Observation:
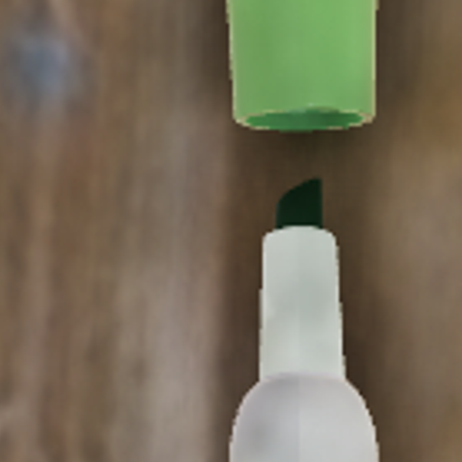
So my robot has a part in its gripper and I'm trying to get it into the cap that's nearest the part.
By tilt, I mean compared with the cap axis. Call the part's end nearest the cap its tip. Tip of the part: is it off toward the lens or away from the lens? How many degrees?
Away from the lens, 14.4°

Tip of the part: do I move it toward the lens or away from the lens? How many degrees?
Toward the lens, 14.4°

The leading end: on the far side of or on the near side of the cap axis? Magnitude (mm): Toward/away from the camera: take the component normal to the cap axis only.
Can't tell exactly from this view: probably between 9.0 mm to the near side and 1.0 mm to the far side. A closer look or another angle would help.
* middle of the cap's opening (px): [304, 119]
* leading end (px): [306, 178]
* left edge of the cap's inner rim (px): [244, 121]
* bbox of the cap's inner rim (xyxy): [244, 109, 364, 129]
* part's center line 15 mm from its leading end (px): [308, 310]

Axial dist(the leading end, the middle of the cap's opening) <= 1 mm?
no
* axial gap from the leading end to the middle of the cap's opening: 6.6 mm
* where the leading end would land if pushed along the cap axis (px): [304, 117]
